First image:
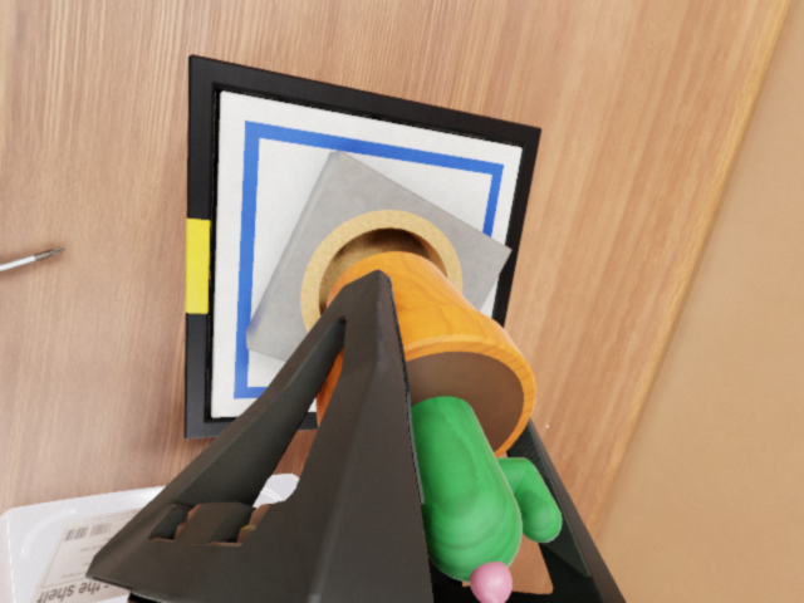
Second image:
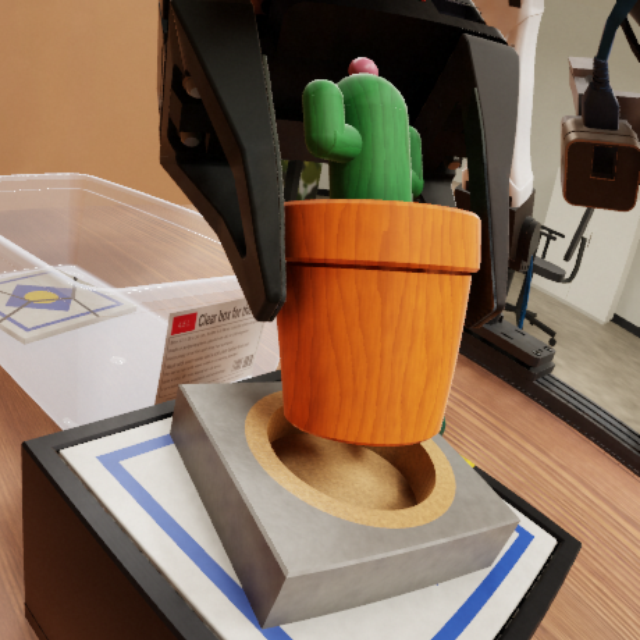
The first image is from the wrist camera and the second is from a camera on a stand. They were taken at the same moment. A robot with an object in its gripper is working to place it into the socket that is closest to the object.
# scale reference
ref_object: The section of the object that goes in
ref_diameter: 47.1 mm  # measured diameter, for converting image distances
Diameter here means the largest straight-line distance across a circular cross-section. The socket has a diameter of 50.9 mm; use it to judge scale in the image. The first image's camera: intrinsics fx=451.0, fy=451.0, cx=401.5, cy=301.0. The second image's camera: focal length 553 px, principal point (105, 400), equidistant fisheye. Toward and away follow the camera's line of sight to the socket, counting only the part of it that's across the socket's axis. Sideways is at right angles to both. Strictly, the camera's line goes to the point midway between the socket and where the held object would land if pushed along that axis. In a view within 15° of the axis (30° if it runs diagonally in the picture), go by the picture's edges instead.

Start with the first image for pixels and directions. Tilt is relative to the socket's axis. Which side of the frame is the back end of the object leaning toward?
Left
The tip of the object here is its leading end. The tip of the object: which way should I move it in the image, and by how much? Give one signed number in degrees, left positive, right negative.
6°
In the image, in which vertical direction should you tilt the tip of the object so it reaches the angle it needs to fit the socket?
Down
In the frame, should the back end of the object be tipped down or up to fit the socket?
up
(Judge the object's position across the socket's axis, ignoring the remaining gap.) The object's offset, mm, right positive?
-2 mm
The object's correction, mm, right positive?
2 mm
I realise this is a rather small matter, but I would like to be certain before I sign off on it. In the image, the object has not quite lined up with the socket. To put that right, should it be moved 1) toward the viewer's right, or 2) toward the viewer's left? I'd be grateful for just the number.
1
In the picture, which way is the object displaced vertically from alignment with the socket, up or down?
Down
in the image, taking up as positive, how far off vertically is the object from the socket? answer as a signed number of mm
-1 mm
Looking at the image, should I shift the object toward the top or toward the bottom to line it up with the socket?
Shift it toward the top of the image.
